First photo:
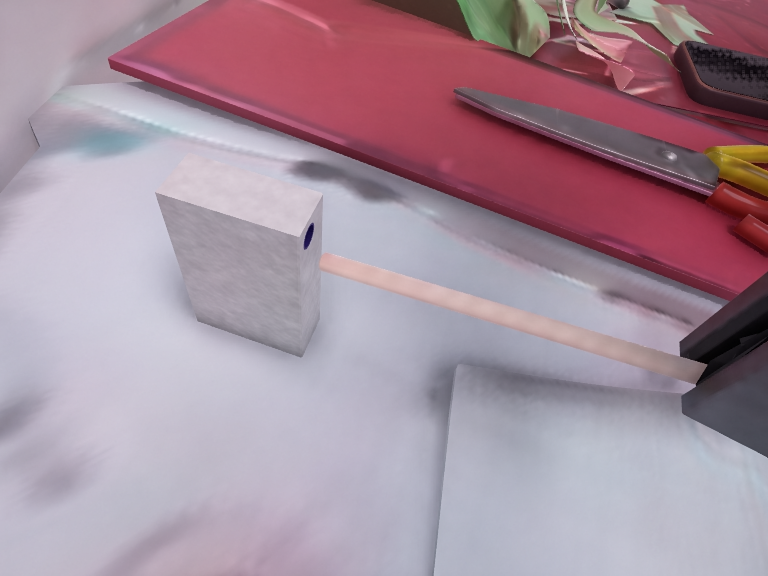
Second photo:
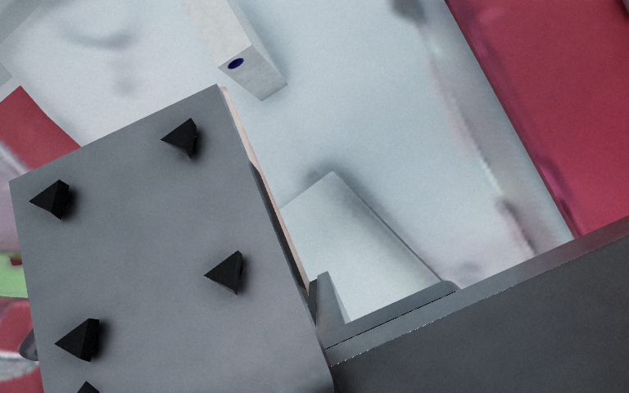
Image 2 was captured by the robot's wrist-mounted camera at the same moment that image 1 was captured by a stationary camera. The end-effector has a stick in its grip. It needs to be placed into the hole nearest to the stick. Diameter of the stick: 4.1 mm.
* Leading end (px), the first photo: (322, 261)
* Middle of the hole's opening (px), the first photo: (308, 236)
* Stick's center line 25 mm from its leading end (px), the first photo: (432, 294)
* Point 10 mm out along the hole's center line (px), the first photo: (349, 248)
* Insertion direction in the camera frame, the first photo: [-0.95, -0.30, 0.08]
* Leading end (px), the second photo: (220, 88)
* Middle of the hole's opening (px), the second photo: (235, 63)
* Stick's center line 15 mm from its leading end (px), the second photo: (236, 125)
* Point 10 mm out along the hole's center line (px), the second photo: (248, 86)
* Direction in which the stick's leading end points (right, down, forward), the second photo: [-0.40, -0.89, 0.21]
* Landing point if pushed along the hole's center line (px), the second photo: (212, 73)
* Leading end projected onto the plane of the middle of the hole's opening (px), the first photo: (294, 252)
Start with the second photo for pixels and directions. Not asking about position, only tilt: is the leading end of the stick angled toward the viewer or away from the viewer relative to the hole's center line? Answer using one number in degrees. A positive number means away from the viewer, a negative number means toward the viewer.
6
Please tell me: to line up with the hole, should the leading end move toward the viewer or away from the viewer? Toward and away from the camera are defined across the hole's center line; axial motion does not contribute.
Away
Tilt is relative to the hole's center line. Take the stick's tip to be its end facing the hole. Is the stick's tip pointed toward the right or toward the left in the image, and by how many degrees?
Toward the right, 5°
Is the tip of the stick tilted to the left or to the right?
The tip is tilted to the right.
